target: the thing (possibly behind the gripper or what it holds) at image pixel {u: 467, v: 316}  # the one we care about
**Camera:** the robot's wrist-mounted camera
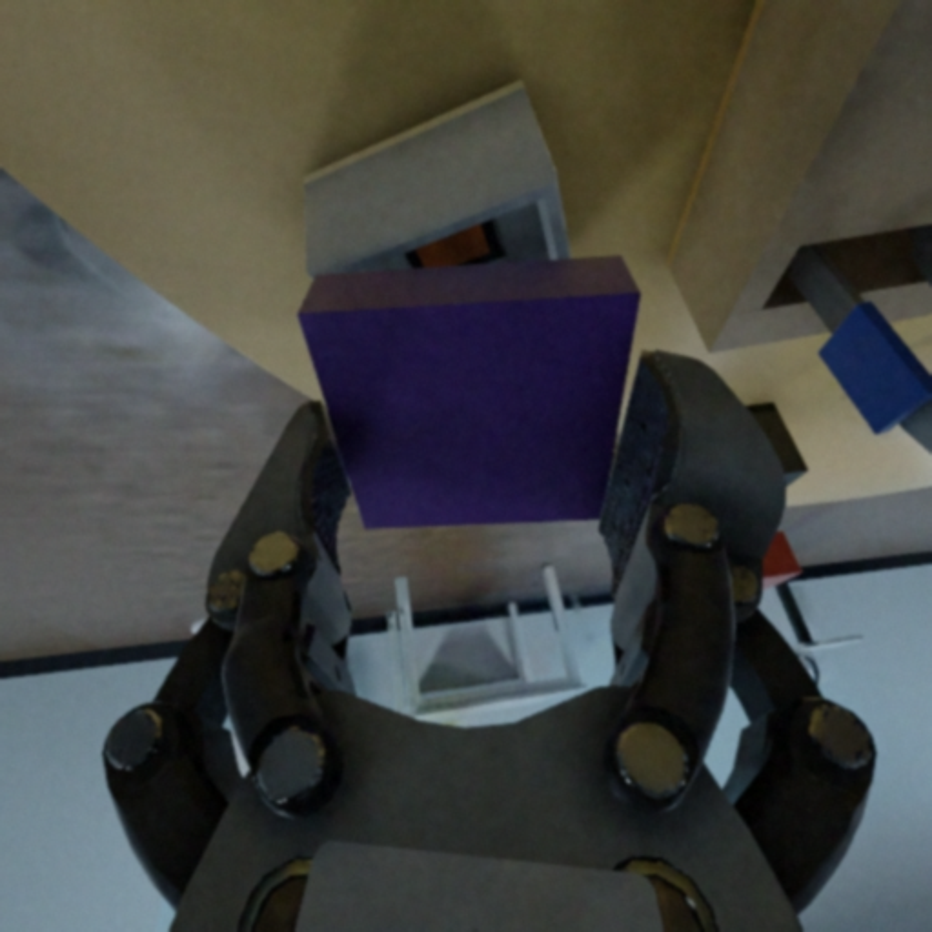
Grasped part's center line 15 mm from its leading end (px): [475, 427]
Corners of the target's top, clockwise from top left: [307, 278], [557, 178], [588, 345], [409, 404]
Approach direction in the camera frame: [-0.16, -0.88, 0.45]
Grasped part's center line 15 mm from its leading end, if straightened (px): [485, 440]
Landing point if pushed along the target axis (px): [464, 336]
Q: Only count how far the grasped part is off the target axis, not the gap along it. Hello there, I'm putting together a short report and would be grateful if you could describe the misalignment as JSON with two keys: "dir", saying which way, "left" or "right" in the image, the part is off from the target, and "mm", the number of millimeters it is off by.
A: {"dir": "left", "mm": 1.9}
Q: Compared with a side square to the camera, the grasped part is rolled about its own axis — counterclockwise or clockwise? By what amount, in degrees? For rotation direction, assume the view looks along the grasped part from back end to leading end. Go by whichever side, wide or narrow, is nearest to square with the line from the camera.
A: Counterclockwise, 3°
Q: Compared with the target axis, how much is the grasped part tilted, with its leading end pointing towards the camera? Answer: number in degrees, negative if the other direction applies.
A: -20
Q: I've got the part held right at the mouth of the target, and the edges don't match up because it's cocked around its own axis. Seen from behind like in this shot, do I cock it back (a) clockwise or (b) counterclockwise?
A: b
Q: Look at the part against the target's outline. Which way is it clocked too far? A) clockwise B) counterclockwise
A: A
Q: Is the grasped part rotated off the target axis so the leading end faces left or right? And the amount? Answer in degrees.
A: Right, 6°
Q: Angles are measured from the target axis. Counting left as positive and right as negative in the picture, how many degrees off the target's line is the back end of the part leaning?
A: 6°
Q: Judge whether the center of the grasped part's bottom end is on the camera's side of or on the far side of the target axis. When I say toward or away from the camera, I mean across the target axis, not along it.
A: Far side
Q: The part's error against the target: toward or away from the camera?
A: Away
